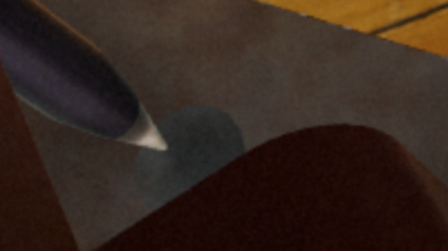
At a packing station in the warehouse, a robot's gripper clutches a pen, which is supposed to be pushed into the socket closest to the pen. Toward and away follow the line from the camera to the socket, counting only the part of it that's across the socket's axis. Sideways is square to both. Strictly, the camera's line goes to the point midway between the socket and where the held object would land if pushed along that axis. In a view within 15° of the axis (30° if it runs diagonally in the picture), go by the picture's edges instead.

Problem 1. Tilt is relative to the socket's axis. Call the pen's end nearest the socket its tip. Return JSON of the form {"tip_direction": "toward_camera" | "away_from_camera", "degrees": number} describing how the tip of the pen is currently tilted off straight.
{"tip_direction": "away_from_camera", "degrees": 4}
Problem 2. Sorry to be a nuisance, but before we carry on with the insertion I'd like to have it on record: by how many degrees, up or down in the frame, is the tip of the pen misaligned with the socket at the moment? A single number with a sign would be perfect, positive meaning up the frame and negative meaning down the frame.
+2°
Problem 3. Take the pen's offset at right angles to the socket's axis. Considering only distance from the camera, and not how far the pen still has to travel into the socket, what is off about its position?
It is too far from the camera
